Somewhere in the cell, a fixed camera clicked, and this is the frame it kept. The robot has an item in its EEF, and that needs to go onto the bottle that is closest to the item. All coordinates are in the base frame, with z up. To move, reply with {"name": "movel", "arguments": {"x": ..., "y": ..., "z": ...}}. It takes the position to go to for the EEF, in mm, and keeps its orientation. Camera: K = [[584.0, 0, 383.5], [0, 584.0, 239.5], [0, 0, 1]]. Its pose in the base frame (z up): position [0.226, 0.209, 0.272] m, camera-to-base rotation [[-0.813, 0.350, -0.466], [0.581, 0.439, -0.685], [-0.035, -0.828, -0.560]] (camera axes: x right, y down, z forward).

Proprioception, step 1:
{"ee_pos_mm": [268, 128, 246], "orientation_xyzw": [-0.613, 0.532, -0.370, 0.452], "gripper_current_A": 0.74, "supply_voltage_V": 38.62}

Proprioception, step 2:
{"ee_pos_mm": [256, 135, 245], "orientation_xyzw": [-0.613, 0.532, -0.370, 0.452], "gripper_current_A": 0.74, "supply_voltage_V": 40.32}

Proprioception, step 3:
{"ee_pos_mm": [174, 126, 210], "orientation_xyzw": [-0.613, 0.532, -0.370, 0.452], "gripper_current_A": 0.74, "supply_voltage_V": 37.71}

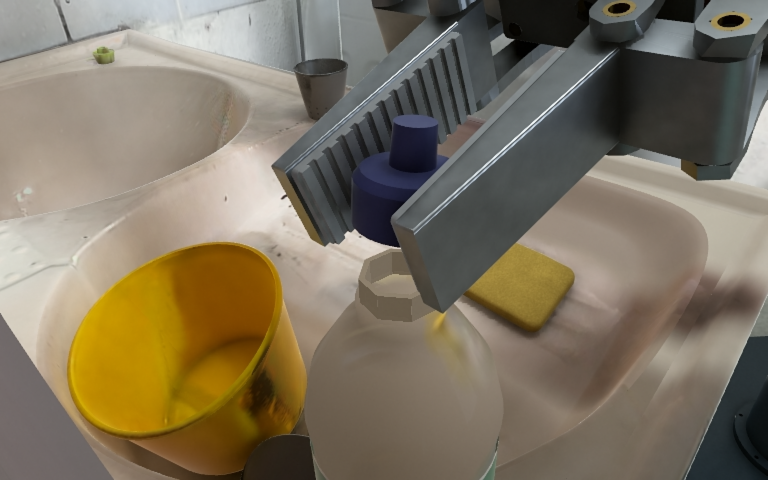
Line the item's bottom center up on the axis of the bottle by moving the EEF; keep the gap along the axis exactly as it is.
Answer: {"name": "movel", "arguments": {"x": 175, "y": 124, "z": 210}}
